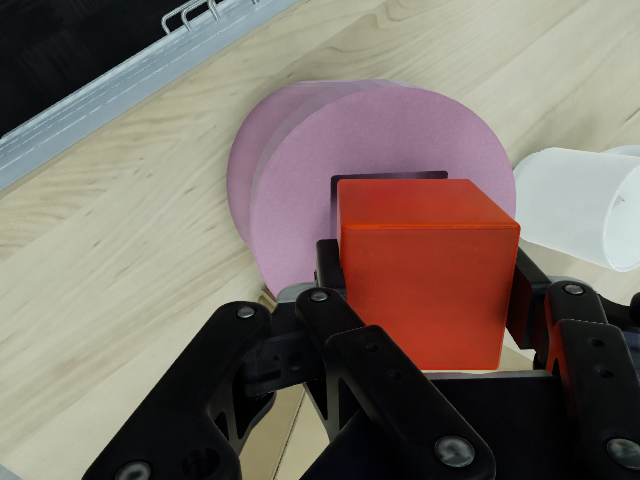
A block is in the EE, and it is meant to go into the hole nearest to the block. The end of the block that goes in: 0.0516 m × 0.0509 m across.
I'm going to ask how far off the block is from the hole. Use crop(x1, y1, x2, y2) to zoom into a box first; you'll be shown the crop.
crop(230, 50, 550, 370)
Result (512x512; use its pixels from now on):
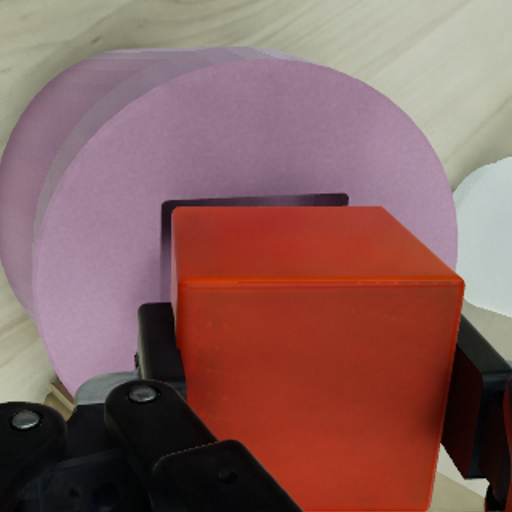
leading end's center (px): (272, 303)
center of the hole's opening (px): (251, 284)
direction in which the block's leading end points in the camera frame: [0.02, -0.37, 0.93]
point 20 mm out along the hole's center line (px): (270, 313)
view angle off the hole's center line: 27.1°
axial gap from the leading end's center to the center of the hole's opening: 29.2 mm
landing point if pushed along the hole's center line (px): (244, 262)
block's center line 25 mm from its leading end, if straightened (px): (303, 348)
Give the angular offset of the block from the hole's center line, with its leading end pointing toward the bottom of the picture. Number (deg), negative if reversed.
2.1
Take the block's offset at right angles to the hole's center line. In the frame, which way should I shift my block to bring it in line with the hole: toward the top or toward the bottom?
bottom
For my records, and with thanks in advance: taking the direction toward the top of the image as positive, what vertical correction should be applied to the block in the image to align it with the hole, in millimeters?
-7.1 mm
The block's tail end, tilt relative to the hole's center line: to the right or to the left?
left
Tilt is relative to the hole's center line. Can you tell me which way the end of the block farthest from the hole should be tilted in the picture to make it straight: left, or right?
Right
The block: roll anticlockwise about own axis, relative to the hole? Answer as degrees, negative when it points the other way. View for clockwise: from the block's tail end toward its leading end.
0.0
